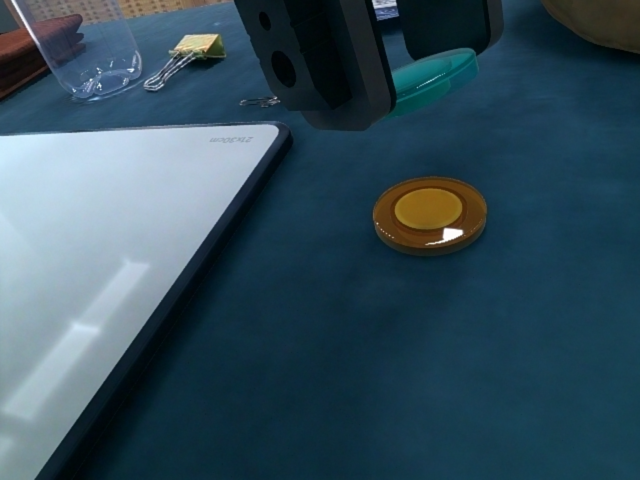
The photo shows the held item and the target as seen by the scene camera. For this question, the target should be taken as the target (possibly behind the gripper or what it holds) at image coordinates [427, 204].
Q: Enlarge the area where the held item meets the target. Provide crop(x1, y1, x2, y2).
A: crop(250, 0, 580, 330)
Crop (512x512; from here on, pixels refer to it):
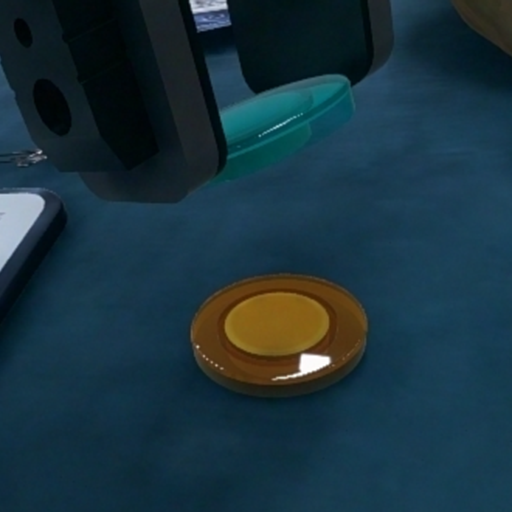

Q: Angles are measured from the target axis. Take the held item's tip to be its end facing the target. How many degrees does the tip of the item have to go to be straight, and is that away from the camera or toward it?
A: 11°, away from the camera

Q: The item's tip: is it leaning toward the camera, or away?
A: toward

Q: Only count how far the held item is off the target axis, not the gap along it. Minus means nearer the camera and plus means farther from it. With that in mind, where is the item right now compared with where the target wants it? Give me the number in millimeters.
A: -3.6 mm

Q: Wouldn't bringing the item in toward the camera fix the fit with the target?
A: No
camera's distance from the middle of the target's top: 12.2 cm

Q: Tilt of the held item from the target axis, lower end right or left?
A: right

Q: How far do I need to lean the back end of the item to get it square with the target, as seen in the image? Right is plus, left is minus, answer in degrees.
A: 14°
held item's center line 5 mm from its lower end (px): (237, 123)
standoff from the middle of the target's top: 32.0 mm
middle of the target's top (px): (275, 317)
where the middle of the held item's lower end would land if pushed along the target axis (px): (259, 331)
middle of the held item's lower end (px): (248, 157)

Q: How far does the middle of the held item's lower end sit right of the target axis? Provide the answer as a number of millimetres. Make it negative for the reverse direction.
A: -2.7
